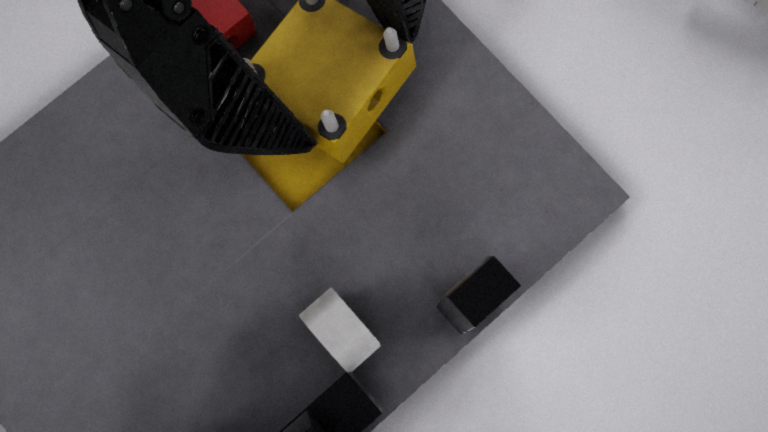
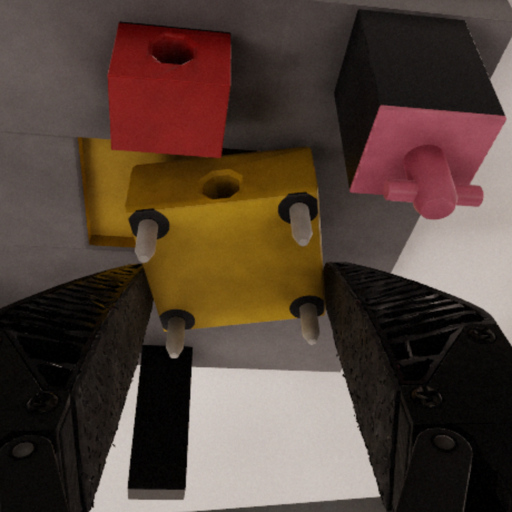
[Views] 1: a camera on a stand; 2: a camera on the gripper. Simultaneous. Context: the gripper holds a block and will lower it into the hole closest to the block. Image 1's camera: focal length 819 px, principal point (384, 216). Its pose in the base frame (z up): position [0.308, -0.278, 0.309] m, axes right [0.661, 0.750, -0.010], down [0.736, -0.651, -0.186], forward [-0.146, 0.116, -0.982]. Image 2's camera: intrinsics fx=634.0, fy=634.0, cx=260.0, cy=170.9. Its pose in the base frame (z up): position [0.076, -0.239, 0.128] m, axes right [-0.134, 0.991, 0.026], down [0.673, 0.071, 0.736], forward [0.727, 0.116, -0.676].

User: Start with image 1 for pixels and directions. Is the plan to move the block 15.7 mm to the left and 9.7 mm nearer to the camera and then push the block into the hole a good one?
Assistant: No. Swing the block's tail end 4.3° to the right and 8.4° nearer to the camera, pivoting on its leading end. Turn it 13.4° clockwise, as seen from its tail end. Then make that move, and slide it straight in.
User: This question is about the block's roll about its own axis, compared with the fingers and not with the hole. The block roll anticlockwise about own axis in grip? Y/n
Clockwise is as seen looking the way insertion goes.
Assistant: yes
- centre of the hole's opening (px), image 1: (299, 125)
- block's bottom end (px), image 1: (331, 85)
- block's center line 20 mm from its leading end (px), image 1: (321, 60)
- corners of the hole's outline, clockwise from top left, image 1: (210, 120), (306, 41), (389, 130), (291, 213)
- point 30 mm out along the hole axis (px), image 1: (289, 99)
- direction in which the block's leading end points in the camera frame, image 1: [0.12, 0.30, 0.95]
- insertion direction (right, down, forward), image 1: [0.01, 0.19, 0.98]
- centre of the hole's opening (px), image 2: (167, 204)
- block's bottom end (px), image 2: (232, 218)
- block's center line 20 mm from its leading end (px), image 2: (233, 272)
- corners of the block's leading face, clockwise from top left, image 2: (133, 163), (309, 143), (318, 266), (167, 282)
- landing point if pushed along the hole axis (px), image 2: (232, 203)
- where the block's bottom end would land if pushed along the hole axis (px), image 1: (332, 90)
